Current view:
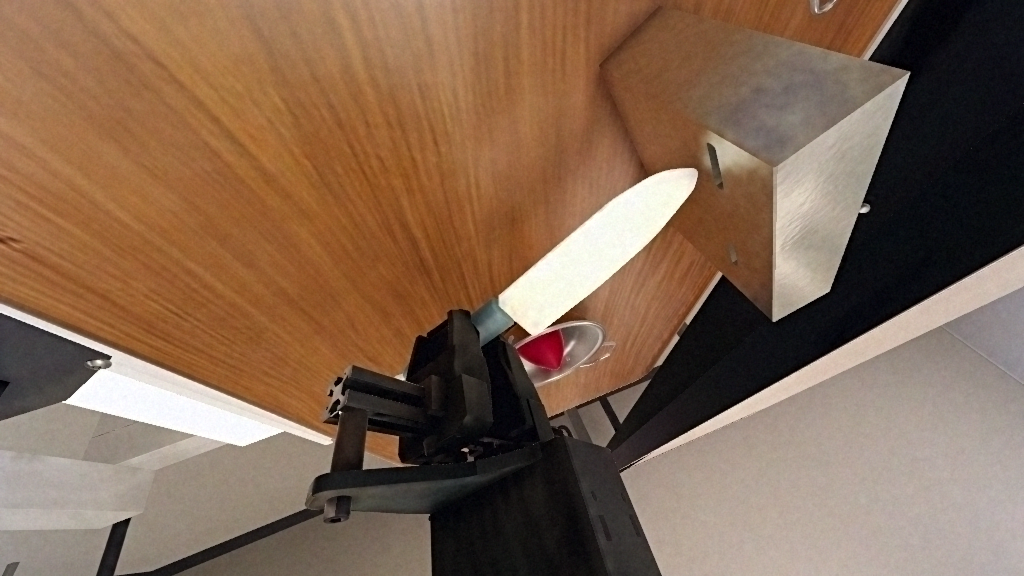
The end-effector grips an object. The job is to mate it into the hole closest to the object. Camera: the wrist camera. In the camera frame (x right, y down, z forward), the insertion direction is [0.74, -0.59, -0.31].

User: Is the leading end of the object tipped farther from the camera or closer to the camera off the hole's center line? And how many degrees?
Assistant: 0.5° farther
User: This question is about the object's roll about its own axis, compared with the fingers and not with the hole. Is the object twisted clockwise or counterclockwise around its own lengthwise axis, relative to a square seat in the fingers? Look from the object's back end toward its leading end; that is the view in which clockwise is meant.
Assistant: Counterclockwise
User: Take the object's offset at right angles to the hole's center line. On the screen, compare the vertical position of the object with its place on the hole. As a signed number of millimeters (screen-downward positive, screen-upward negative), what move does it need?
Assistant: +2.9 mm
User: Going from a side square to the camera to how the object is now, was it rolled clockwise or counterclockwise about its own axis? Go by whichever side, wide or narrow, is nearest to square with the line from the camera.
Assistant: Clockwise
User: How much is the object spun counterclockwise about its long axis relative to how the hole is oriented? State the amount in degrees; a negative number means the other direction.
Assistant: 21.4
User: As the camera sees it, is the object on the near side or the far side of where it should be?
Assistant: the far side
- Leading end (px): [697, 171]
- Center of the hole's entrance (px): [715, 168]
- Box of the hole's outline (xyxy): [707, 142, 723, 190]
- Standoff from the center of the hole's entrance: 1.8 mm
